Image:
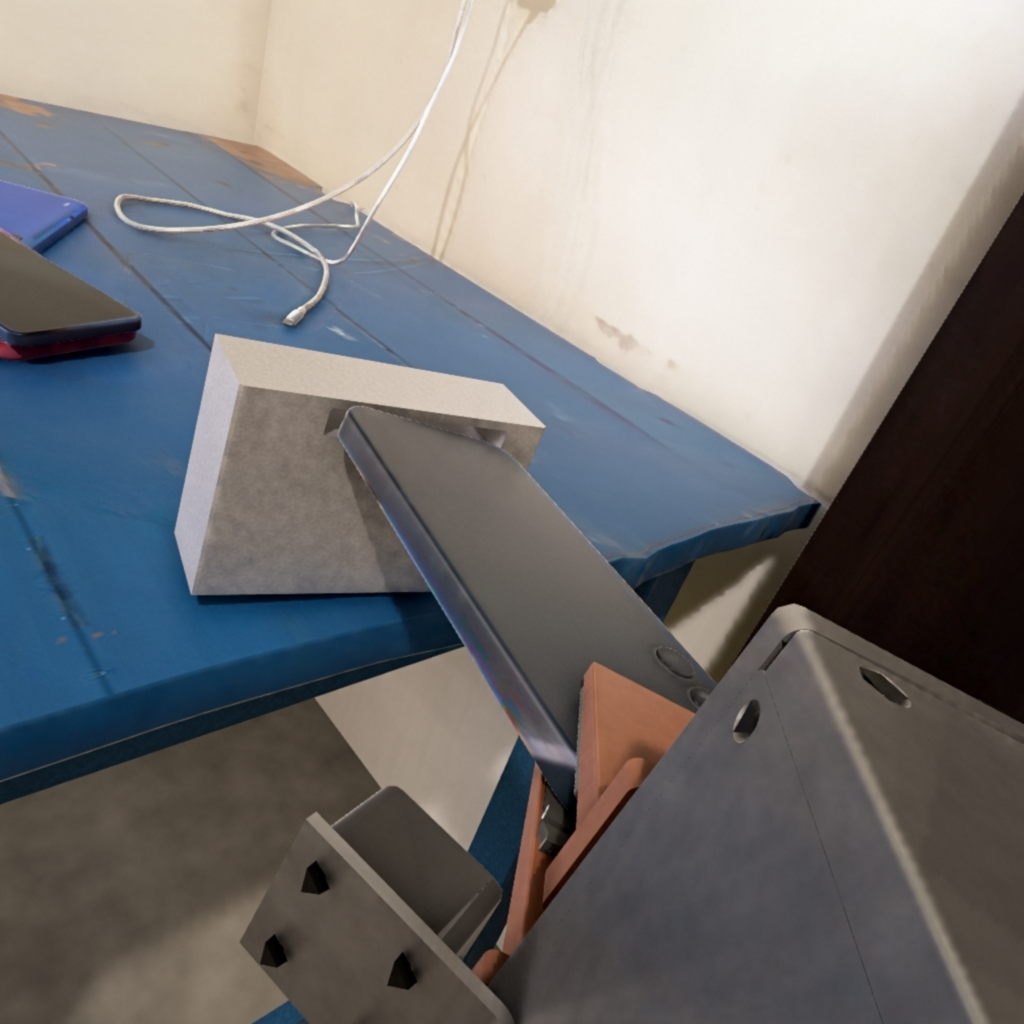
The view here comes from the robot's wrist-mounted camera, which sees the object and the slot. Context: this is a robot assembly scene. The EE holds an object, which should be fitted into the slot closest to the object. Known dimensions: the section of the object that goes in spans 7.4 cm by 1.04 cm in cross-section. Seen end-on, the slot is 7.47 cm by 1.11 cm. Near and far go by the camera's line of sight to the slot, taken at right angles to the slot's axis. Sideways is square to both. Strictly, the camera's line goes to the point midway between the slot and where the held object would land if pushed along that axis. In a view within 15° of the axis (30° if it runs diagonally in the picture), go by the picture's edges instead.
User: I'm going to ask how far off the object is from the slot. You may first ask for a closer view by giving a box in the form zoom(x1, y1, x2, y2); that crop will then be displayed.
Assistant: zoom(200, 290, 680, 770)
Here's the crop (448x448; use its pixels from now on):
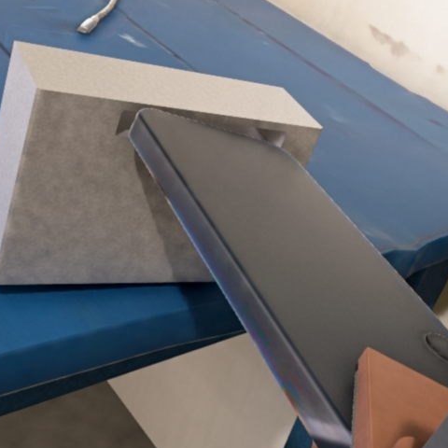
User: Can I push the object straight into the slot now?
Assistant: Not yet. Roll the object 8.2 degrees anticlockwise, as seen from its tail end. Then push it straight in.
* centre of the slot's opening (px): (206, 133)
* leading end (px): (208, 136)
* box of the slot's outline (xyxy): [114, 109, 286, 153]
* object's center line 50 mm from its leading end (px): (261, 205)
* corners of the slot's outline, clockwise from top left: (122, 109), (286, 131), (277, 153), (114, 135)
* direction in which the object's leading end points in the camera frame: [-0.46, -0.56, 0.69]
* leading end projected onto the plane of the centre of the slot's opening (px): (206, 133)
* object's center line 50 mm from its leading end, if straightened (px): (262, 206)
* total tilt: 0.2 degrees
